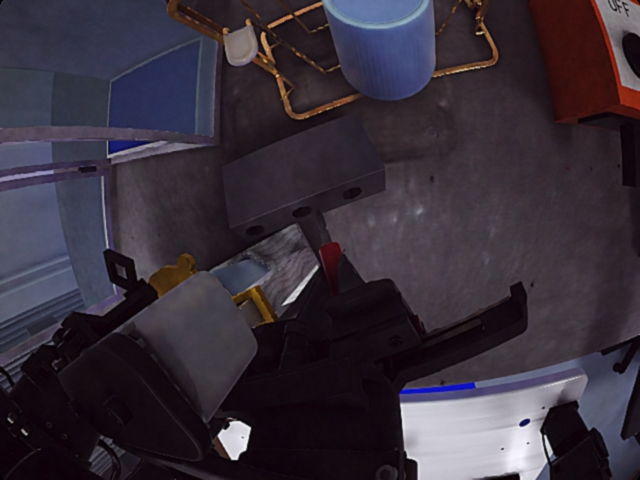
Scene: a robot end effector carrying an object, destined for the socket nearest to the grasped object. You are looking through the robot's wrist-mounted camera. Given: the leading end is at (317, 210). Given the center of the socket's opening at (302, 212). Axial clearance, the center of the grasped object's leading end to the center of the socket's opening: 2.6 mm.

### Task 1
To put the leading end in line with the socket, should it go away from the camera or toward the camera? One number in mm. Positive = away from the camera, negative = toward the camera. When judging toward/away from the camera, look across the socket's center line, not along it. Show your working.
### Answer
Leading end at (317, 210), socket at (302, 212)
Gap along the axis ≈ 2.6 mm
Pushed straight in, it lands at (316, 207)
Its miss has a component of 0.3 px toward the camera
Scale that way ≈ 0.63 px/mm
Offset = 0.3 / 0.63 = 0.5 mm
=> 0.5
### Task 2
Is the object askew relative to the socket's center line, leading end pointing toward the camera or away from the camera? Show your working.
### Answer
If it were straight, the object would be seen about 62° from end-on
It's seen about 56° from end-on
Its back end leans 62 - 56 = 6° toward the camera, so its leading end points away from the camera
=> Away
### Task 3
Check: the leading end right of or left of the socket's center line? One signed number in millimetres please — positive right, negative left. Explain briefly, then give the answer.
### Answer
Leading end at (317, 210), socket at (302, 212)
Gap along the axis ≈ 2.6 mm
Pushed straight in, it lands at (316, 207)
Its miss has a component of 15.2 px right
Scale that way ≈ 1.33 px/mm
Offset = 15.2 / 1.33 = 11.4 mm
=> 11.4
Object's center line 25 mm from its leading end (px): (326, 238)
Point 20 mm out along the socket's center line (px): (309, 235)
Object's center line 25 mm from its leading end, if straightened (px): (327, 239)
